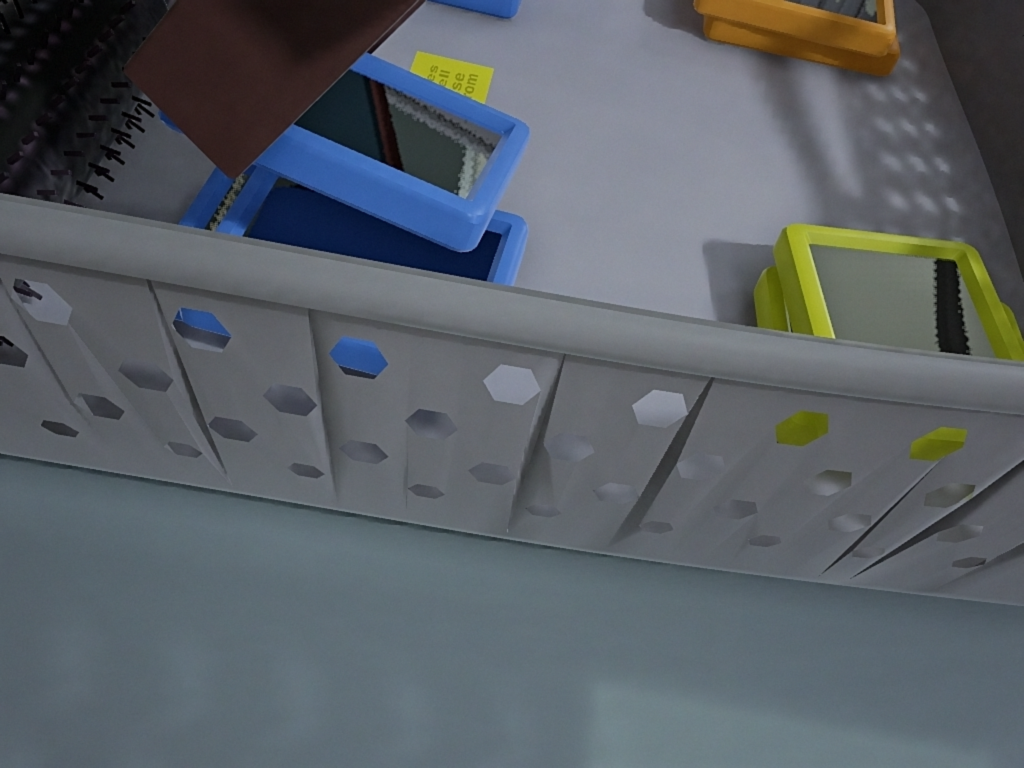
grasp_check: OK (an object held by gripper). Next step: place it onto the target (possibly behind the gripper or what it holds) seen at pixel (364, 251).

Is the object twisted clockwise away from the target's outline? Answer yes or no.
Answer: Yes
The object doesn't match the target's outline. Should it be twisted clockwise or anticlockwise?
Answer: anticlockwise
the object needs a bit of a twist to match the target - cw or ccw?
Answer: ccw
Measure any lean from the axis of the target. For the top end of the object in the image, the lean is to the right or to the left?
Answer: right
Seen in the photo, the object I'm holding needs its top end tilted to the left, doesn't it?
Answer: Yes
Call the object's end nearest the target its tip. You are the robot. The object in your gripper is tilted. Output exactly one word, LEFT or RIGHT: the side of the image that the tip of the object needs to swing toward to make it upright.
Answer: RIGHT
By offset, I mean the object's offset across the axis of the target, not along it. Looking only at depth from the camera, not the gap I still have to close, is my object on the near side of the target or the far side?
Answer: It's on the far side.
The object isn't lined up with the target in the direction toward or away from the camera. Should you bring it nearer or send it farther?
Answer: Nearer
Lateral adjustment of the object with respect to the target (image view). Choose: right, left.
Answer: Right
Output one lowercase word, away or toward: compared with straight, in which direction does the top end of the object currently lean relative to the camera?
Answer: away
